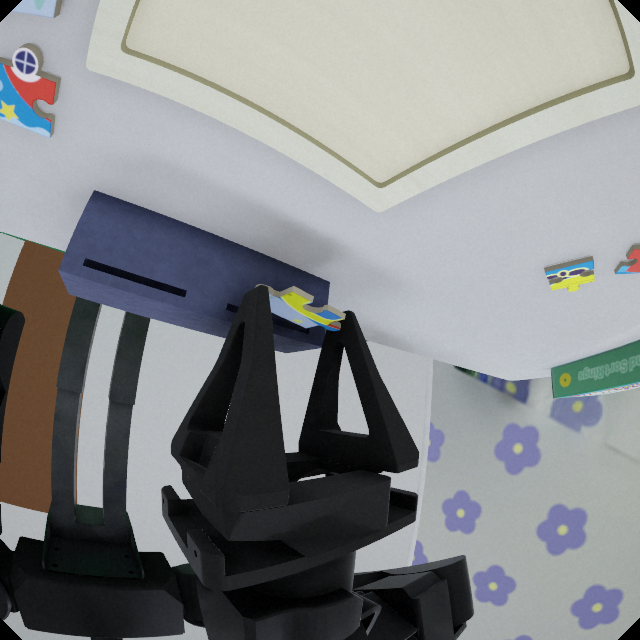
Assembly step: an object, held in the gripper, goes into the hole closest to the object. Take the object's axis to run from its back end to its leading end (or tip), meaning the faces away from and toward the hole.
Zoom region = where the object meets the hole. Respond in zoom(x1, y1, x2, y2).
zoom(200, 210, 370, 380)
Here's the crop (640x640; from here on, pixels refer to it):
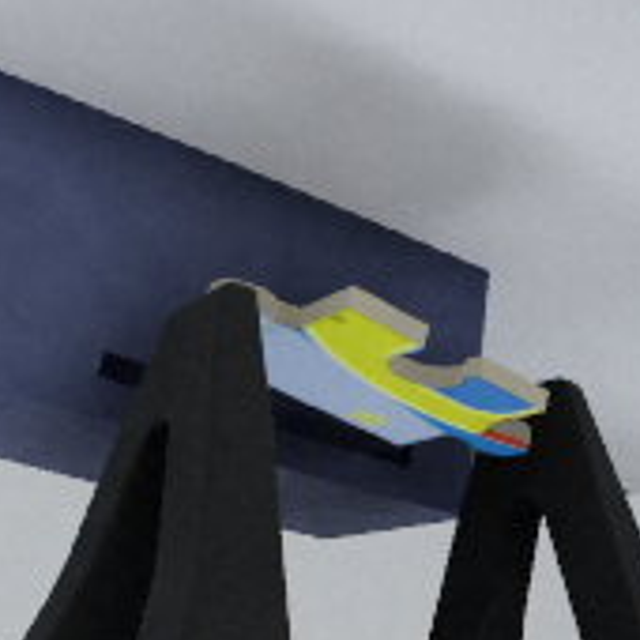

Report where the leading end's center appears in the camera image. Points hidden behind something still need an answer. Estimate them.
x=314, y=396

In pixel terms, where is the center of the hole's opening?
x=266, y=413

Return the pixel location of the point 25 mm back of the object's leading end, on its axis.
x=435, y=358

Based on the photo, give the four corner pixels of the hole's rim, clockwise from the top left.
x=103, y=350, x=412, y=445, x=410, y=468, x=97, y=376

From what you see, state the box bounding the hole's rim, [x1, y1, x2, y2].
[97, 350, 412, 468]

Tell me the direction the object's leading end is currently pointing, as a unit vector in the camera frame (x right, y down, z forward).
[-0.64, 0.16, 0.75]

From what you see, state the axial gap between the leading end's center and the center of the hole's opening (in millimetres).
6.5 mm

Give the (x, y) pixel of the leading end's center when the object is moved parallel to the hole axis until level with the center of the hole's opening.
x=289, y=405

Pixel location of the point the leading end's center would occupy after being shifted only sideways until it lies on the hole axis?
x=291, y=405

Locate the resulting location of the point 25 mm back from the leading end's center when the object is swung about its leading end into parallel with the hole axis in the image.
x=433, y=356

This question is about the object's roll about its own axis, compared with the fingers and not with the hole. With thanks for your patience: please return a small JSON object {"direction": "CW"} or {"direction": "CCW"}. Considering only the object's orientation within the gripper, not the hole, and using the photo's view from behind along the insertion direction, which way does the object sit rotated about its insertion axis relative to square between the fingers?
{"direction": "CW"}

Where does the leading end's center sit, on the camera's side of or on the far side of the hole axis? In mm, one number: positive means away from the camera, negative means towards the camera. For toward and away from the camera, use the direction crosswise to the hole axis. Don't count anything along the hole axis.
3.8

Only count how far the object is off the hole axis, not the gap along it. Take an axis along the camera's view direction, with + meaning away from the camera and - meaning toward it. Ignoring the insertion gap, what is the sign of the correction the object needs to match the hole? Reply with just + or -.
-

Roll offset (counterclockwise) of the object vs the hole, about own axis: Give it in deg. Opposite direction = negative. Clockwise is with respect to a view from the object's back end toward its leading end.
-7

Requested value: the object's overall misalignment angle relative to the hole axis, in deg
1 degree
